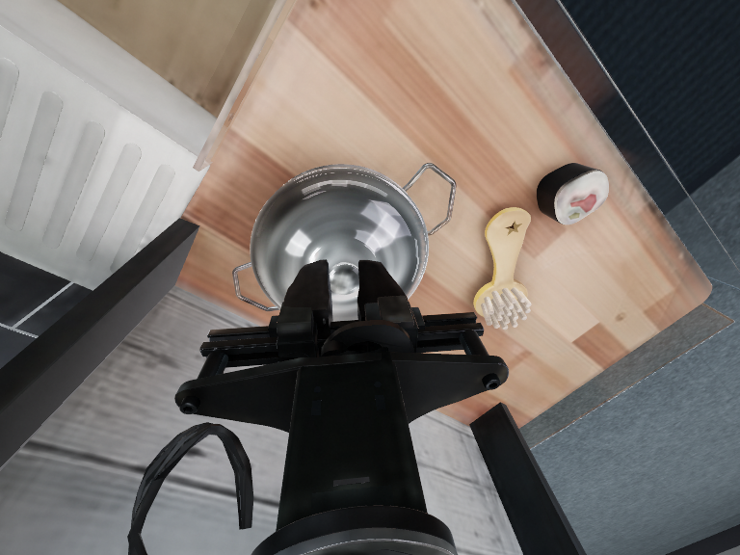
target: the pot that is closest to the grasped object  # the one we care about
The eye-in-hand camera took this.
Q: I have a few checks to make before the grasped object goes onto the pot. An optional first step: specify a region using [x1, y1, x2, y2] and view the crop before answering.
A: [200, 60, 520, 380]
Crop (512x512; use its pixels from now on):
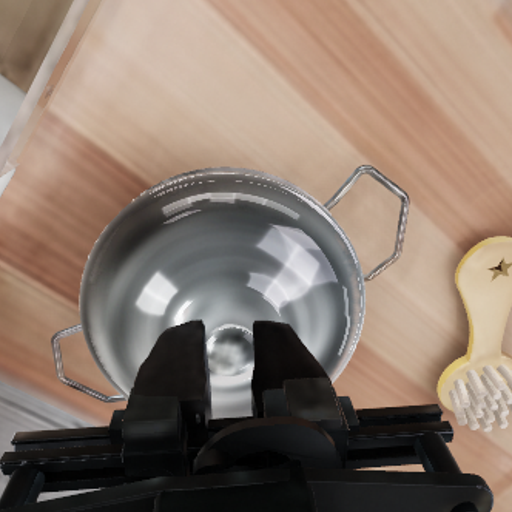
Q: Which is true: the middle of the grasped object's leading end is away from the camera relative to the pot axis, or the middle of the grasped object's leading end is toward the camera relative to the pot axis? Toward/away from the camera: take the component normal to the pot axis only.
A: Toward
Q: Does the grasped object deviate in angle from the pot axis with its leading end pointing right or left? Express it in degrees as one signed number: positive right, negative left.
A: -1.0
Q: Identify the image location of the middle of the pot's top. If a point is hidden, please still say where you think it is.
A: (228, 305)
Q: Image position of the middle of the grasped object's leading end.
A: (227, 318)
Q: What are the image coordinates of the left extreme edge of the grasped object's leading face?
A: (83, 331)
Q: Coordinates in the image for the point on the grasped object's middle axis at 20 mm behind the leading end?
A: (231, 348)
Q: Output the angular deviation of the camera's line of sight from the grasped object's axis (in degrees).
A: 26.3°
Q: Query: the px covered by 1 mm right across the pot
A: 2.8
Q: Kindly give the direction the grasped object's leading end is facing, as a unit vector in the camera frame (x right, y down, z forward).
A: [-0.13, -0.49, 0.86]
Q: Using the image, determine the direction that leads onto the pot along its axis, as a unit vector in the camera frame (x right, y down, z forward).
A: [-0.11, -0.52, 0.85]
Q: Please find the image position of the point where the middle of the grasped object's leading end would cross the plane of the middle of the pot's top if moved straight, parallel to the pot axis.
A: (226, 296)
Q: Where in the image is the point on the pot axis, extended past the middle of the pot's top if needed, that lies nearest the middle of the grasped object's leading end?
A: (230, 328)
